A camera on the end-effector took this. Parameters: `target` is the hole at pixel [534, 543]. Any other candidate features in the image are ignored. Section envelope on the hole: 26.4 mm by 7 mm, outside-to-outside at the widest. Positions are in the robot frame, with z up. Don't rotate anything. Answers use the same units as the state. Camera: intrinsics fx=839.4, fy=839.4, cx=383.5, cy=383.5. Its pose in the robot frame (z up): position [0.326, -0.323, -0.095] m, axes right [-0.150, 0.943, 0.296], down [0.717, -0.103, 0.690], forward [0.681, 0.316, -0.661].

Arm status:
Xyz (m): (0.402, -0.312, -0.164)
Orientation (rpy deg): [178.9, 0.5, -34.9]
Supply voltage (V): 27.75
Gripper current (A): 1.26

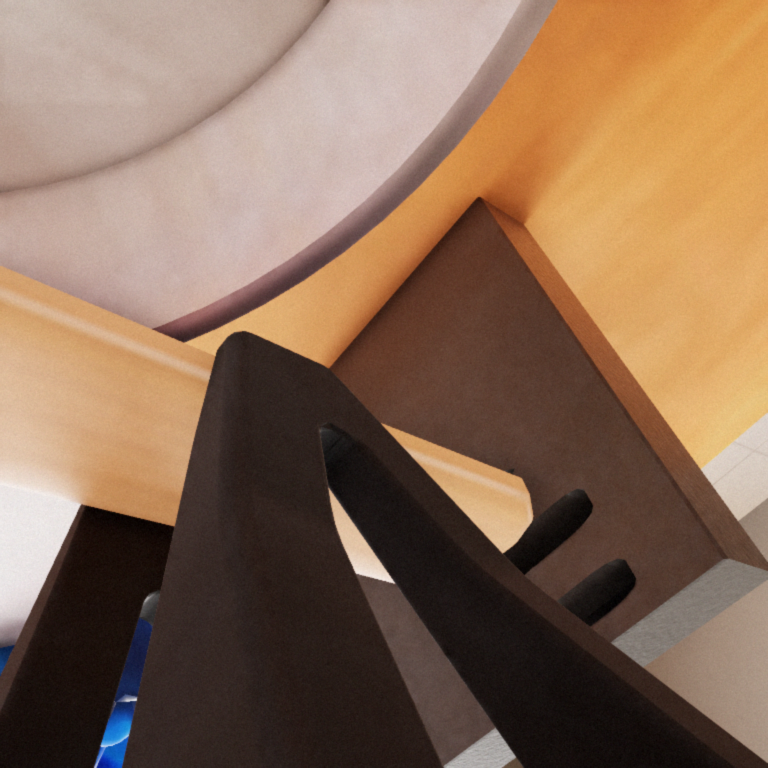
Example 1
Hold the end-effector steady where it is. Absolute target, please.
(0.402, -0.312, -0.164)
